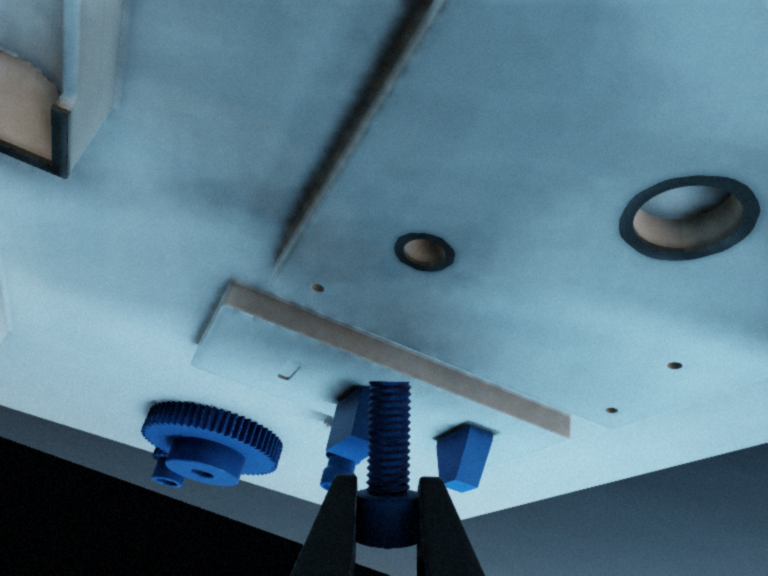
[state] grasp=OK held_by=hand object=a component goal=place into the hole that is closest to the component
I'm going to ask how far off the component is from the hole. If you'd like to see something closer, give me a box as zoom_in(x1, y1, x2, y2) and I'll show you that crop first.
zoom_in(210, 206, 580, 576)
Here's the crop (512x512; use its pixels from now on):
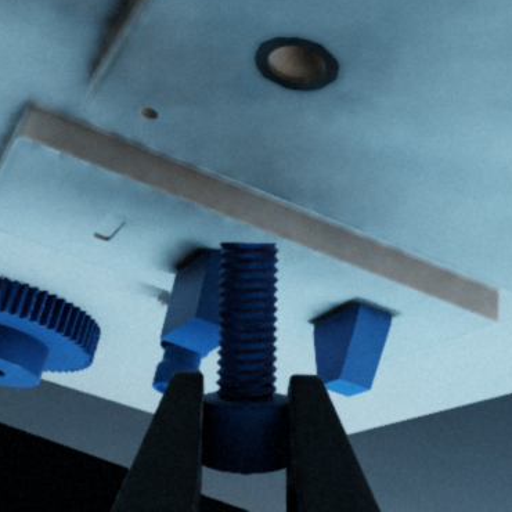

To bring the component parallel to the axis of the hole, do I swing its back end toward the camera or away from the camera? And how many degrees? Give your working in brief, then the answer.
If it were straight, the component would be seen about 65° from end-on
It's seen about 90° from end-on
Its back end leans 90 - 65 = 25° away from the camera, so its leading end points toward the camera
So: Toward, 25°

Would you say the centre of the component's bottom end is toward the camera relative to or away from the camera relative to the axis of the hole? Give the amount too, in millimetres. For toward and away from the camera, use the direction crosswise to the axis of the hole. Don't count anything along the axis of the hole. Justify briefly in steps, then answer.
Leading end at [249, 242], hole at [296, 64]
Gap along the axis ≈ 29.2 mm
Pushed straight in, it lands at [283, 71]
Its miss has a component of 8.7 px away from the camera
Scale that way ≈ 3.98 px/mm
Offset = 8.7 / 3.98 = 2.2 mm
So: Away, 2.2 mm

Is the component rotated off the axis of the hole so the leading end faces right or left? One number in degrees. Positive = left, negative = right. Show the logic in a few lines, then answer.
Leading end at [249, 242]
20 mm back along its center line: [246, 398]
If it were straight, that would be at [219, 392]
The difference has a component of 27.6 px right
At about 7.99 px/mm, that's 27.6 / 7.99 = 3.5 mm
Its back end leans asin(3.5 / 20) = 10° that way, so its leading end points left
So: +10

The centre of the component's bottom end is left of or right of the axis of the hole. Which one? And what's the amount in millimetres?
Left, 1.8 mm

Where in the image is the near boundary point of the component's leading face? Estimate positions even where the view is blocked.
[251, 243]

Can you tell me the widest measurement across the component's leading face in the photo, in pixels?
59 px

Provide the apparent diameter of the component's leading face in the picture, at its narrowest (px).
0 px

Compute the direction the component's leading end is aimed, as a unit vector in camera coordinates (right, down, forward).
[0.02, -0.99, 0.15]

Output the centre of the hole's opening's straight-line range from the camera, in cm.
12.6 cm

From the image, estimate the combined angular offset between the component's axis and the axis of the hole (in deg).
27°
